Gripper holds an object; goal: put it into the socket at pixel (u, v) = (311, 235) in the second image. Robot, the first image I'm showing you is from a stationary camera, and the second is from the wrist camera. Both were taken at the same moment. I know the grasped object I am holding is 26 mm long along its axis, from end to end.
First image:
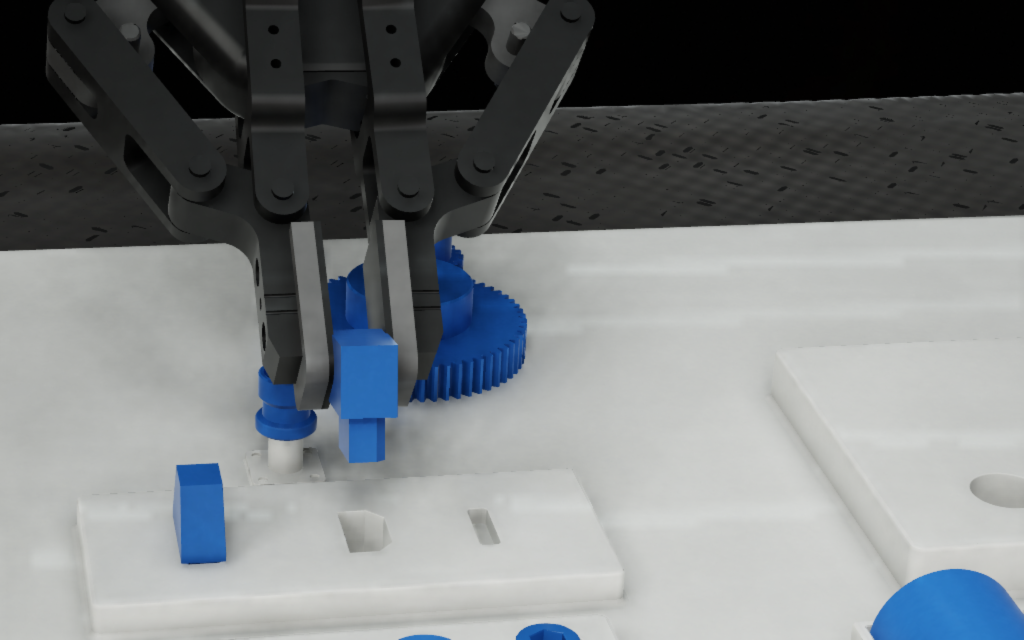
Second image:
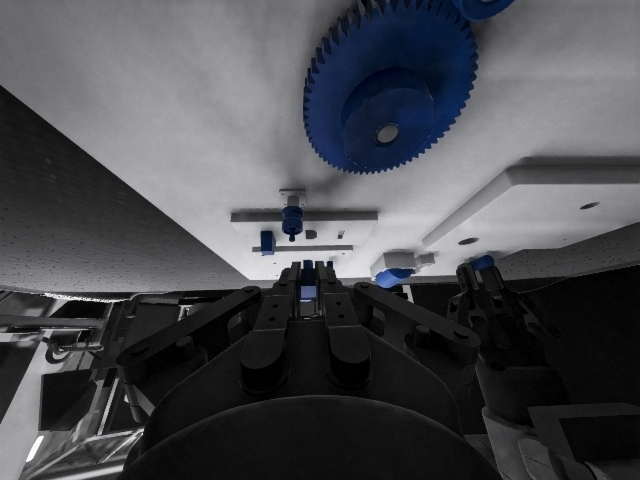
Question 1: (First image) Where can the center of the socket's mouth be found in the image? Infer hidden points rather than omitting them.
(365, 530)
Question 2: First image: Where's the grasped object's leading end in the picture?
(362, 454)
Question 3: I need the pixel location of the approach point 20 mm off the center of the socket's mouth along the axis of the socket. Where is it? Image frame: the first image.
(367, 452)
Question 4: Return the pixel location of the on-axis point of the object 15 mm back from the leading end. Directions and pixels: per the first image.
(362, 386)
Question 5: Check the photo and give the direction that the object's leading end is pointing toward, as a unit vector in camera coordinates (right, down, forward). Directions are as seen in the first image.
[-0.01, 0.99, 0.16]
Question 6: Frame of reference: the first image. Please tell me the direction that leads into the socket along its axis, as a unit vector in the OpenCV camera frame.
[-0.05, 0.91, 0.42]
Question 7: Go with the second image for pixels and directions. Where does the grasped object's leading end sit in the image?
(308, 264)
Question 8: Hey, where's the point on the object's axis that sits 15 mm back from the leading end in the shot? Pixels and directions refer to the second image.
(308, 279)
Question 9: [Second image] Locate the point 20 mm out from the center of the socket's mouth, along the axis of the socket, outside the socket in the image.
(311, 256)
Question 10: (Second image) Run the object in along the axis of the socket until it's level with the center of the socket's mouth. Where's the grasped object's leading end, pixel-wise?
(307, 239)
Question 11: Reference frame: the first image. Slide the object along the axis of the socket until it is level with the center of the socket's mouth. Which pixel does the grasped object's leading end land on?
(358, 553)
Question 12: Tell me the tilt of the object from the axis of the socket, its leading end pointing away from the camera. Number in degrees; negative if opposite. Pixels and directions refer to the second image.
15
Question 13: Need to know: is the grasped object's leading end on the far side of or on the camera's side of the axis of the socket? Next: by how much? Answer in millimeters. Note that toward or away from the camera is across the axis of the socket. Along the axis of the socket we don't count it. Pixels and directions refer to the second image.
10 mm to the far side
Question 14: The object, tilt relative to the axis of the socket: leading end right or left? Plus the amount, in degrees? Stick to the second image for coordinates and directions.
1° left
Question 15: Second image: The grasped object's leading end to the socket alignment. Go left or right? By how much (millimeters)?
3 mm right
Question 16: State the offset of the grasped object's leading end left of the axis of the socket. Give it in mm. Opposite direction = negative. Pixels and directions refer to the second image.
3
